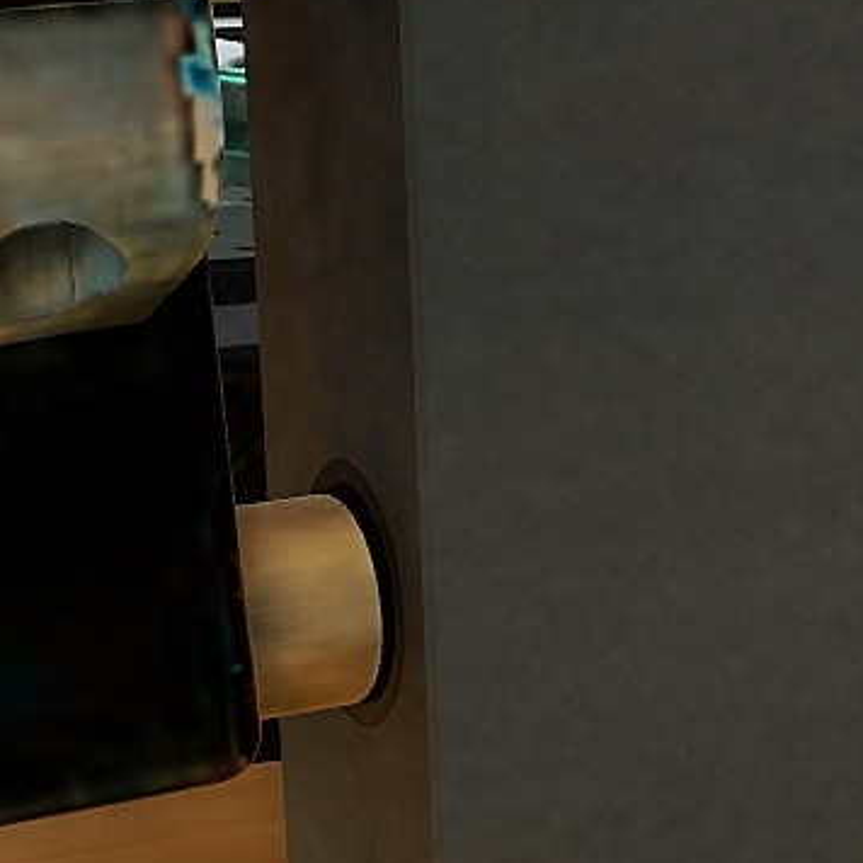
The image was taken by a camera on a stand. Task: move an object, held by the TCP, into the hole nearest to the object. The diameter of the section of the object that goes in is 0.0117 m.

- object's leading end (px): [348, 597]
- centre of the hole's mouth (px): [351, 593]
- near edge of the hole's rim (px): [392, 587]
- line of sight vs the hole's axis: 69.5°
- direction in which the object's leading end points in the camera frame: [0.92, -0.14, 0.36]
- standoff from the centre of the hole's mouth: 2.6 mm
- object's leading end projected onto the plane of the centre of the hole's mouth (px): [391, 591]
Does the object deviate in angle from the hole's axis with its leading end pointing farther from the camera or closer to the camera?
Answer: closer
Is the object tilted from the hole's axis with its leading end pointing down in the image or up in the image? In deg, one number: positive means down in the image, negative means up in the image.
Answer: -1.2
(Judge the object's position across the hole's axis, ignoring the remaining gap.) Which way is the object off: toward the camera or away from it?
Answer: Toward the camera, 6.3 mm.
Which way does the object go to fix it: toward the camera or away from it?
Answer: Away from the camera, 6.3 mm.
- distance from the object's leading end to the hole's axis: 6.3 mm
